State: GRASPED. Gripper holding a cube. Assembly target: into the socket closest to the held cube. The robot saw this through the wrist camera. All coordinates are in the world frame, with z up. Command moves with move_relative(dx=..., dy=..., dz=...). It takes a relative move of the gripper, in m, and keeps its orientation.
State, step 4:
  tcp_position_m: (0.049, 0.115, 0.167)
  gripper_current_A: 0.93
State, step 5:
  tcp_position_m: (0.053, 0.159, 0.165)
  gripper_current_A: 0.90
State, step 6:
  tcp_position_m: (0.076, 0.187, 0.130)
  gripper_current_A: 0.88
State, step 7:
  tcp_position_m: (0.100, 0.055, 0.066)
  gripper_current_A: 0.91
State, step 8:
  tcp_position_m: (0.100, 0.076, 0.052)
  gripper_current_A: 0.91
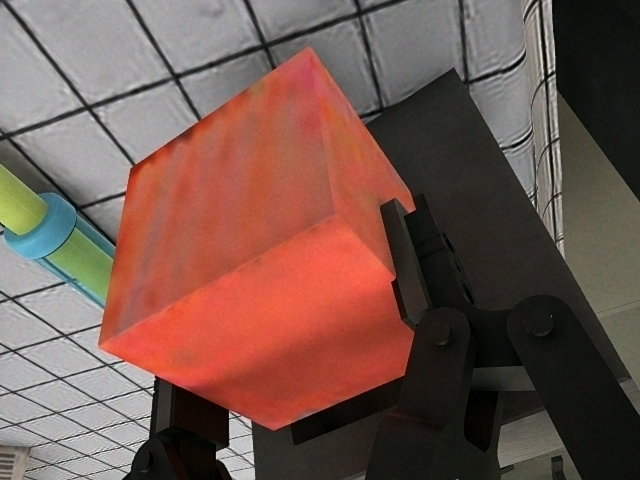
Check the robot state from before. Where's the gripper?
(0.100, 0.076, 0.052)

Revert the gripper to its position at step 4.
move_relative(dx=-0.051, dy=0.039, dz=0.115)

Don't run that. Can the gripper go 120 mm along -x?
move_relative(dx=-0.120, dy=0.000, dz=0.000)
